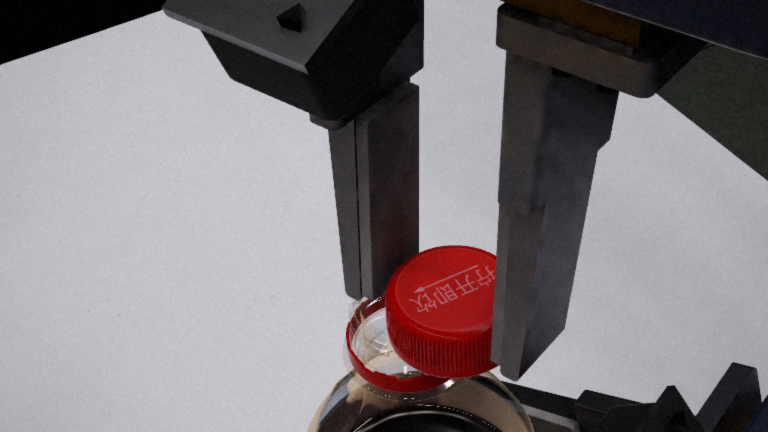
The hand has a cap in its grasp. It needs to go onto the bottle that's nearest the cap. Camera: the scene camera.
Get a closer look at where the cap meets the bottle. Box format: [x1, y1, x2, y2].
[210, 62, 580, 432]
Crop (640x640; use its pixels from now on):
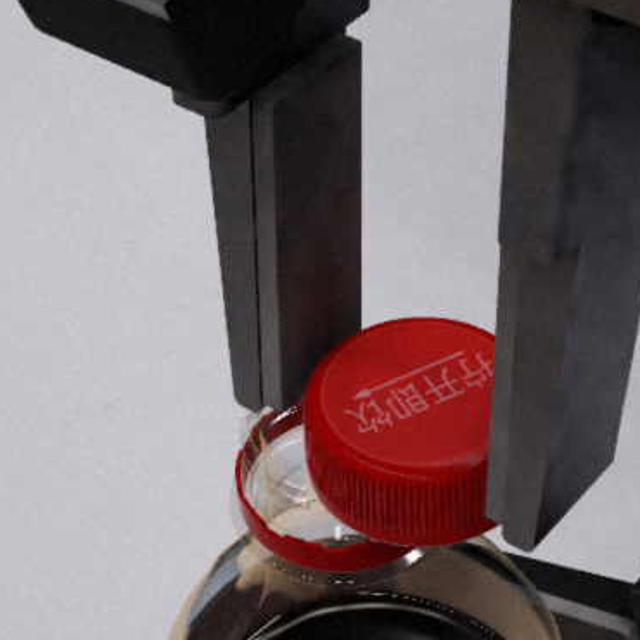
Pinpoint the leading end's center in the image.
(423, 459)
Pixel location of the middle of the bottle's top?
(338, 410)
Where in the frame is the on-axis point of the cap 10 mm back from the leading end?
(421, 405)
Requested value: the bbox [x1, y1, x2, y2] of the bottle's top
[245, 345, 430, 479]
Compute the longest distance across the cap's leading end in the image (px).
232
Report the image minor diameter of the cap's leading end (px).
172
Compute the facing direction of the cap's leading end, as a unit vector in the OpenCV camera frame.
[0.06, 0.74, 0.67]
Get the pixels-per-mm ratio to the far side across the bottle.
5.4
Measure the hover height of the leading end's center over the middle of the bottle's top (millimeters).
4.8
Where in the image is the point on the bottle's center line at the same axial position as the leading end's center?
(336, 385)
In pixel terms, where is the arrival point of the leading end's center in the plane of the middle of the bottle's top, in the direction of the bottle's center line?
(424, 484)
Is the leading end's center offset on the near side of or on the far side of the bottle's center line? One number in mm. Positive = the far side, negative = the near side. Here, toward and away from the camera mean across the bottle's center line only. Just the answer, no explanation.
-14.4
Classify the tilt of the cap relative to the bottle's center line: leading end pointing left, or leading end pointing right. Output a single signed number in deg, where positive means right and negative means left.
-1
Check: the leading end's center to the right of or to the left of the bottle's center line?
right
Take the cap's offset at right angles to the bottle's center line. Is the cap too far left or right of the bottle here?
right
